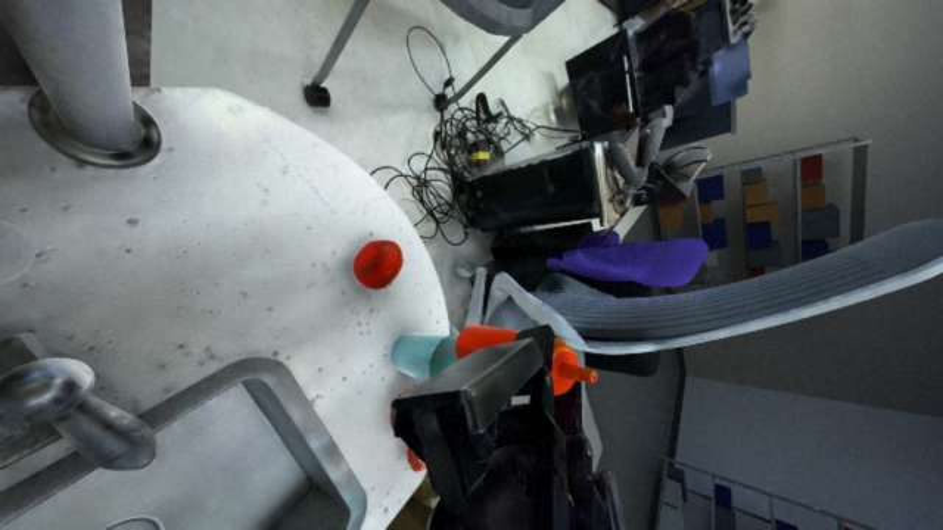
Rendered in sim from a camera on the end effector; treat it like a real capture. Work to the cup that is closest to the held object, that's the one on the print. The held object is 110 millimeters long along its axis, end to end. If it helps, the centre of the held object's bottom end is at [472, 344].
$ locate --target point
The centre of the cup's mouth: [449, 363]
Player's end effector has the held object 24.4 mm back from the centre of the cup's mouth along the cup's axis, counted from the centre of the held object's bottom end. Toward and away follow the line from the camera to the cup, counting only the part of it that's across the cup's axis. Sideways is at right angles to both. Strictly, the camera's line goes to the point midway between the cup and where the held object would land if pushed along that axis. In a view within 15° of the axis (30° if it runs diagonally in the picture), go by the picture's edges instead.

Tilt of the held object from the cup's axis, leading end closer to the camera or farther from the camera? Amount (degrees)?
15 degrees farther
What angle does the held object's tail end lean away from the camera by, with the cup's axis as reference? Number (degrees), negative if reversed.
-15
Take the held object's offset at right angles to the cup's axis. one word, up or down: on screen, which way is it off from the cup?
up
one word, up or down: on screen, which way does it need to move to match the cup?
down
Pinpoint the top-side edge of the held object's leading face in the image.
[478, 324]
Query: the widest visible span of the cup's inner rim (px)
55
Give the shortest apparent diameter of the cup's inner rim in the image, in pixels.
37
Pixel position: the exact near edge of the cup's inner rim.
[429, 359]
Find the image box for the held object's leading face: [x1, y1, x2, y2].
[454, 324, 489, 365]
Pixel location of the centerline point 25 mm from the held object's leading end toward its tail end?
[489, 352]
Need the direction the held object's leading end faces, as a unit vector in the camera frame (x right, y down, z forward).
[-0.51, 0.02, 0.86]
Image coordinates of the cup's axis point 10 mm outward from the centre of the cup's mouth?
[457, 365]
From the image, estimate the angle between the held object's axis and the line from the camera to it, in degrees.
34
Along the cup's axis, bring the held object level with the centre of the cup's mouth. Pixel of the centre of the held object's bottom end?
[452, 341]
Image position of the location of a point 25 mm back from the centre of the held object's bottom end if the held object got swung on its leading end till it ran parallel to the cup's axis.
[496, 349]
